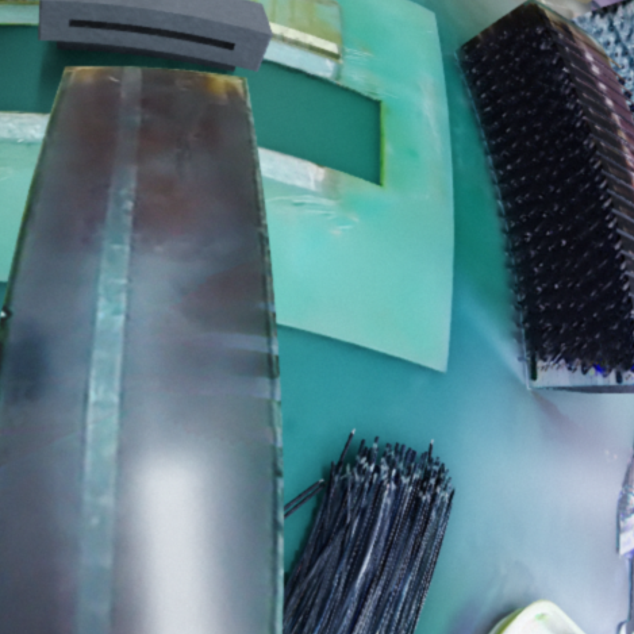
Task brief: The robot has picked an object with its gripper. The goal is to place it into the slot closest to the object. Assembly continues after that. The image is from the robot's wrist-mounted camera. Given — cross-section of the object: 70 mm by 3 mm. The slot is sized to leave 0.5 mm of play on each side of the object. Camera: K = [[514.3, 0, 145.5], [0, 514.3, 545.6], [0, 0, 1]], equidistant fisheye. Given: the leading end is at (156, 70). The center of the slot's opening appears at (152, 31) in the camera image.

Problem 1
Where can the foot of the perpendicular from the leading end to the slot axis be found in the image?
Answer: (149, 60)

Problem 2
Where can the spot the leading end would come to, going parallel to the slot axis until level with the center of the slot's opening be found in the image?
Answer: (158, 40)

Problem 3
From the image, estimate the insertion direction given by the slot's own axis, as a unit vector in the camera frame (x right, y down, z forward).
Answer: [0.05, -0.98, 0.17]

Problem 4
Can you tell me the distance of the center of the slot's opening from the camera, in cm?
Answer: 25.6 cm

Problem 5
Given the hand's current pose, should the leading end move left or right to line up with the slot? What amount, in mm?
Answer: Left, 3.1 mm

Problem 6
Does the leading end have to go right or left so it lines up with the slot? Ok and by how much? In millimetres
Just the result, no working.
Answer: Left, 3.1 mm

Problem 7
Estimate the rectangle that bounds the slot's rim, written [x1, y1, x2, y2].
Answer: [68, 19, 235, 50]

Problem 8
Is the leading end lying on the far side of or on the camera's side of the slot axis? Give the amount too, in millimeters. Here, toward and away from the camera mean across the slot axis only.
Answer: Far side, 4.8 mm

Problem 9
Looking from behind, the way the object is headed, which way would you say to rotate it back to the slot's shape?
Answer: Clockwise.

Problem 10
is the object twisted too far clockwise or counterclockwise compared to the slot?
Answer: counterclockwise

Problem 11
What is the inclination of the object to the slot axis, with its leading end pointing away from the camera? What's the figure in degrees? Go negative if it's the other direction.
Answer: -1

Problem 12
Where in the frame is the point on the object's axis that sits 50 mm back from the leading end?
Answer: (151, 137)
